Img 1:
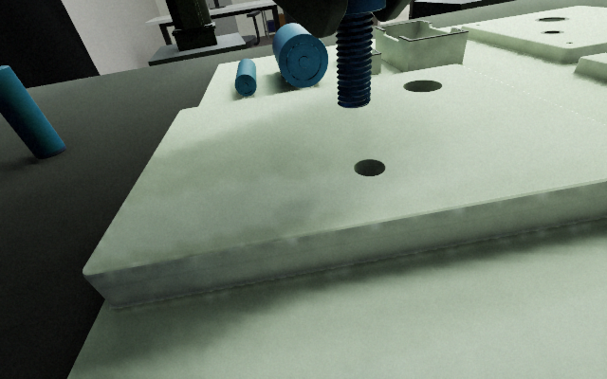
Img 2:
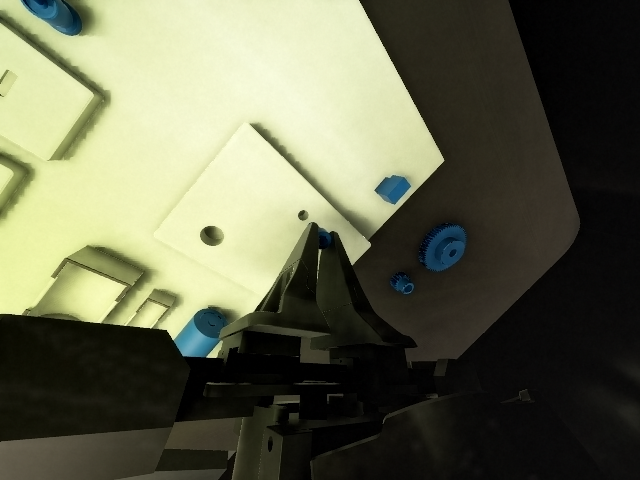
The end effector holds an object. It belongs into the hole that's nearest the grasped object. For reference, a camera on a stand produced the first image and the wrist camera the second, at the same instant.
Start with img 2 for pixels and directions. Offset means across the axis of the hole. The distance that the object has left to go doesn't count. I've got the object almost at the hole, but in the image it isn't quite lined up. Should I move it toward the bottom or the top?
top

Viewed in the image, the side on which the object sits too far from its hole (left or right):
Right

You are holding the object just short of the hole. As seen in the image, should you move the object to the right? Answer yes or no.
No

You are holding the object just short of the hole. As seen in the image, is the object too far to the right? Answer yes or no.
Yes
